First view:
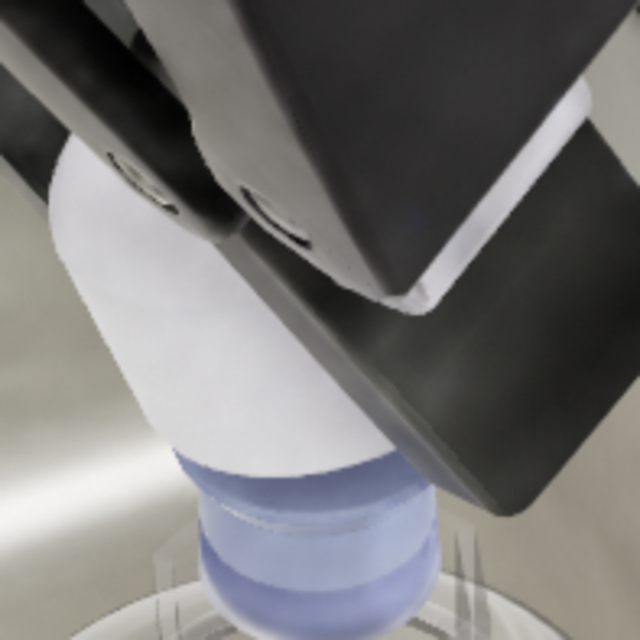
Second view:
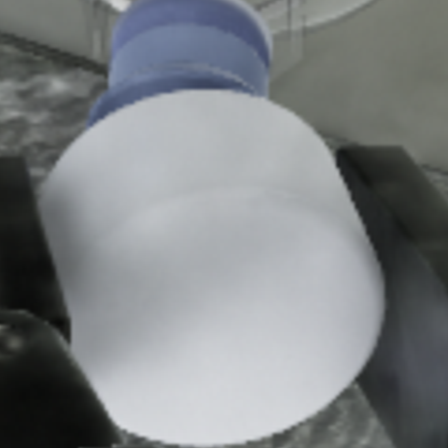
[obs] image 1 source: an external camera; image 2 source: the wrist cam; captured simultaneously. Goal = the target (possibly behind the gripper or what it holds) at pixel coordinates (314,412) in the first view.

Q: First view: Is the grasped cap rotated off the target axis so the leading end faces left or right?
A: Right
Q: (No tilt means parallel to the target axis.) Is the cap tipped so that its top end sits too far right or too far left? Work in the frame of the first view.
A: left
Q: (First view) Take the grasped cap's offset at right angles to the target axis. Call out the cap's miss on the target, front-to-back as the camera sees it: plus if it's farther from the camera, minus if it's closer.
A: +3.6 mm
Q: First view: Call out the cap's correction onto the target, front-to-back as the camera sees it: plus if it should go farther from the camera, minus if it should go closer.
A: -3.6 mm
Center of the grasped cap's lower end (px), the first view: (348, 311)
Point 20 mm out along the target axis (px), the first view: (306, 195)
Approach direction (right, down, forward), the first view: [-0.01, 0.72, 0.69]
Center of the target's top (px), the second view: (183, 144)
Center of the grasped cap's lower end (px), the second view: (187, 218)
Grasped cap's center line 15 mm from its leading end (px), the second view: (217, 312)
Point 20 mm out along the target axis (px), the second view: (172, 299)
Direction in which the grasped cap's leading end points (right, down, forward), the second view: [-0.04, -0.50, 0.87]
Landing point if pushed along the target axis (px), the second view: (190, 172)
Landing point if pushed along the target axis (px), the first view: (350, 377)
